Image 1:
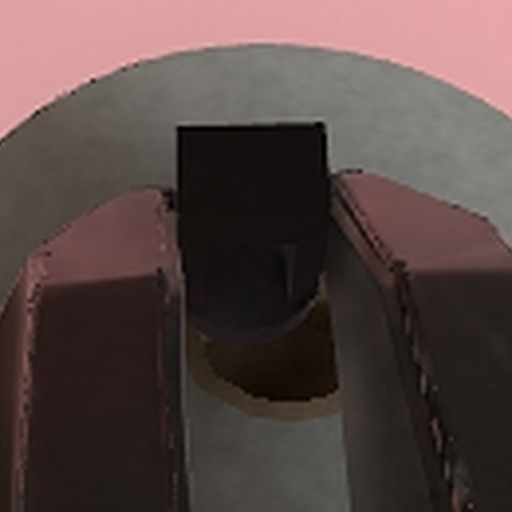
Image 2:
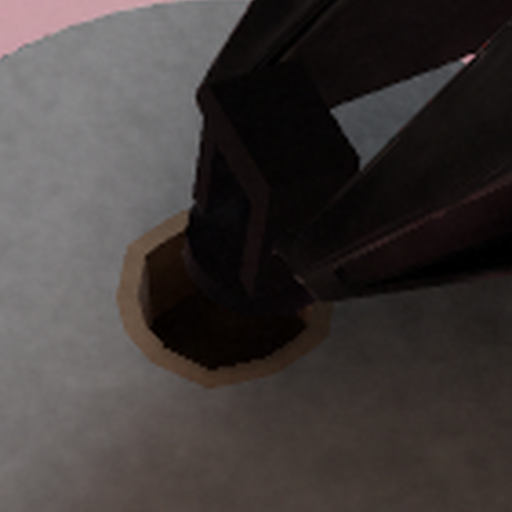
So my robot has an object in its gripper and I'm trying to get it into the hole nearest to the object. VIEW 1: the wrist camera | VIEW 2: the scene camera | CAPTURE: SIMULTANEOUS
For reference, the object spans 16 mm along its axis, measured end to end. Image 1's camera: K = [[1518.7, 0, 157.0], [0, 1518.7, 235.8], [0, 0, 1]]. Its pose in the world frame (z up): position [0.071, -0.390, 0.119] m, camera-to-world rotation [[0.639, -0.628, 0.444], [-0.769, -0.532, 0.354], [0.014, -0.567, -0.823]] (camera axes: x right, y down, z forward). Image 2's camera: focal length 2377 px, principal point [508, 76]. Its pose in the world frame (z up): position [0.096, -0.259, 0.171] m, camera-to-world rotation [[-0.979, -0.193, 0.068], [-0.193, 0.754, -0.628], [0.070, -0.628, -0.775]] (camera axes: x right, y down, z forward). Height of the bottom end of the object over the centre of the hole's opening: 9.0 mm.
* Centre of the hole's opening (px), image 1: [285, 327]
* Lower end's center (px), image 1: [242, 277]
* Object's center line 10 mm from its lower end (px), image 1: [248, 213]
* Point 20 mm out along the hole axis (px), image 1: [308, 178]
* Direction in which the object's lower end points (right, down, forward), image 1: [0.01, 0.47, 0.88]
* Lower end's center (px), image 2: [260, 257]
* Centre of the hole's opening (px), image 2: [226, 290]
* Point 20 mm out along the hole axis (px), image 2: [220, 135]
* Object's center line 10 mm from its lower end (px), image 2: [274, 175]
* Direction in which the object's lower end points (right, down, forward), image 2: [-0.18, 0.65, 0.74]
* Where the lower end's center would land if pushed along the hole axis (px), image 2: [261, 324]
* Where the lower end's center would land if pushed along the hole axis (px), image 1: [235, 339]
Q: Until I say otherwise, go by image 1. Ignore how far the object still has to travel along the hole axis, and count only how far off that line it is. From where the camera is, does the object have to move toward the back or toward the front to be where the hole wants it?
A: back
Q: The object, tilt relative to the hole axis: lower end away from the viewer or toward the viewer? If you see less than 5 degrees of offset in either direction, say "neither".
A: Away
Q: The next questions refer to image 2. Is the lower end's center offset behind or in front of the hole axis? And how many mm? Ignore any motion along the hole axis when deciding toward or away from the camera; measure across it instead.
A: 3.2 mm in front
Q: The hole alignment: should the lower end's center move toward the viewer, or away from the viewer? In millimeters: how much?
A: 3.2 mm away
